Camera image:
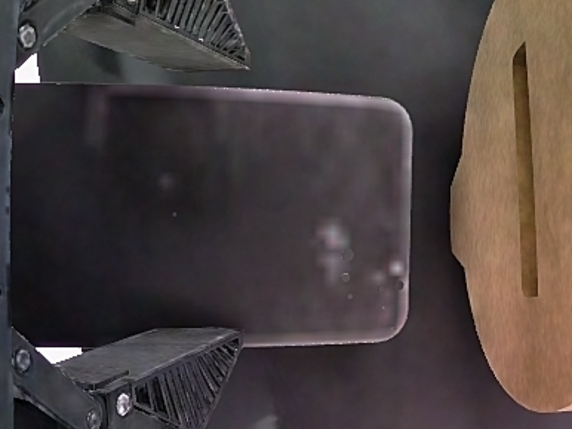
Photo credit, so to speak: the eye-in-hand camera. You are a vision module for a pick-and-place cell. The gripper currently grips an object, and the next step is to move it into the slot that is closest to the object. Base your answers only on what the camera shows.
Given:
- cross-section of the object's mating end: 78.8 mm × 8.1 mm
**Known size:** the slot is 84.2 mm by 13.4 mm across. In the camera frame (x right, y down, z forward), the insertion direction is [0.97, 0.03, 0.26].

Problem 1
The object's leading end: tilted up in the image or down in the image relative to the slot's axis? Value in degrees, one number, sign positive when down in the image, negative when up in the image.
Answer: -0.4
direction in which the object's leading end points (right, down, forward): [0.92, 0.01, 0.39]
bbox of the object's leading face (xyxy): [401, 117, 413, 325]
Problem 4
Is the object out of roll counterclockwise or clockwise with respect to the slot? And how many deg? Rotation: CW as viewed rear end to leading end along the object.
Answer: 12.3° clockwise
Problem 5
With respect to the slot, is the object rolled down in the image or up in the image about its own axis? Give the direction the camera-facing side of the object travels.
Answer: down
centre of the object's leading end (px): (406, 220)
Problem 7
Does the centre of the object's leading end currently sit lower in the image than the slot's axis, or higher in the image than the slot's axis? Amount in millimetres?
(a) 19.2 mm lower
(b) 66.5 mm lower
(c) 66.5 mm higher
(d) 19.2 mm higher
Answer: a
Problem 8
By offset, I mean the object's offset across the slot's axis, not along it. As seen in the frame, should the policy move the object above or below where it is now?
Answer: Above
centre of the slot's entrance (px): (524, 166)
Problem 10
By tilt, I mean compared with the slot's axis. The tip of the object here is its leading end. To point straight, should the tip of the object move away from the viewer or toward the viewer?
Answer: toward
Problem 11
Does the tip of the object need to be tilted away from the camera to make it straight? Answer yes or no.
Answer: no
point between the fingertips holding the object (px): (225, 217)
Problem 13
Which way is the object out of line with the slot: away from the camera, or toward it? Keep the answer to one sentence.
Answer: It is out of line away from the camera.
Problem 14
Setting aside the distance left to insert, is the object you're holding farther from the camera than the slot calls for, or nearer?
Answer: Farther
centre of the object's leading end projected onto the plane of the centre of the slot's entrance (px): (507, 223)
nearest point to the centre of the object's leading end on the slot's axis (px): (417, 160)
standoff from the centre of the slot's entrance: 35.2 mm
